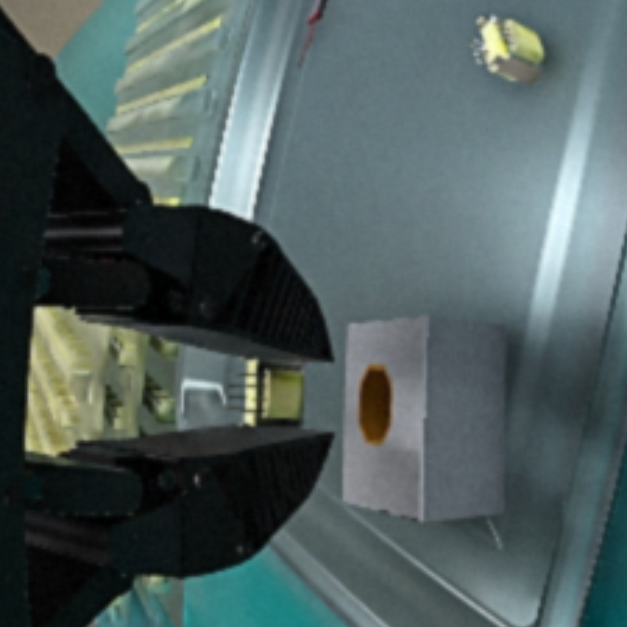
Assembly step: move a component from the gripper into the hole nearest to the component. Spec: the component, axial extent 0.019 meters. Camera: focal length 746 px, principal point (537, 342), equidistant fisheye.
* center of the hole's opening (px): (374, 404)
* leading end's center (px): (298, 395)
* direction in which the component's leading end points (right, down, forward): [0.68, 0.08, 0.72]
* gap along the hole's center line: 20.1 mm
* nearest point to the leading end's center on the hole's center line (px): (310, 402)
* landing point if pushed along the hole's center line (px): (361, 397)
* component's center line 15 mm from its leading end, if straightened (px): (248, 392)

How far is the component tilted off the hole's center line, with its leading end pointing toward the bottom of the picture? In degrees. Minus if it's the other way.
1

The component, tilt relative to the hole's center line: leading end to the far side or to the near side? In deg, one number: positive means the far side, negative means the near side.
1

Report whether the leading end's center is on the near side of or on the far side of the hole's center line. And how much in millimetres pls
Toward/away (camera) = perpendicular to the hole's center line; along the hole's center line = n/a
far side, 7.0 mm

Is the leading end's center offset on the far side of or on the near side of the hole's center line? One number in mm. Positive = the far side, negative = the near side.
7.0
